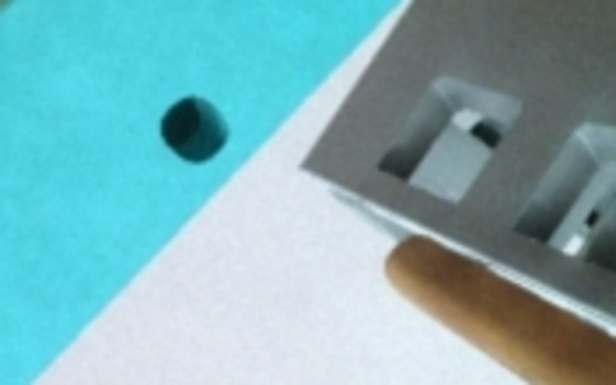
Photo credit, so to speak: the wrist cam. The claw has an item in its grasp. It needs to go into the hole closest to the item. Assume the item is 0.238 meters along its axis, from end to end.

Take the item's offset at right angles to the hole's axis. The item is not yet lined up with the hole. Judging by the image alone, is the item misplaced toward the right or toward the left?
Toward the left
